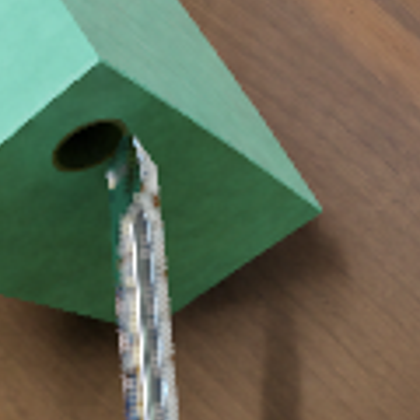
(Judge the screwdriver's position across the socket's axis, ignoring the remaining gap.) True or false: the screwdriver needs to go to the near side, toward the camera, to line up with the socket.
True

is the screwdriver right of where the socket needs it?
yes

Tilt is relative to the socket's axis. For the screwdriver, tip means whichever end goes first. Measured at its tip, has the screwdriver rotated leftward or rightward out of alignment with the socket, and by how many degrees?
Rightward, 23°

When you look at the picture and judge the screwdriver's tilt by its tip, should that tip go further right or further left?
The tip should go further left.

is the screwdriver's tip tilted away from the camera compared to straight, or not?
no
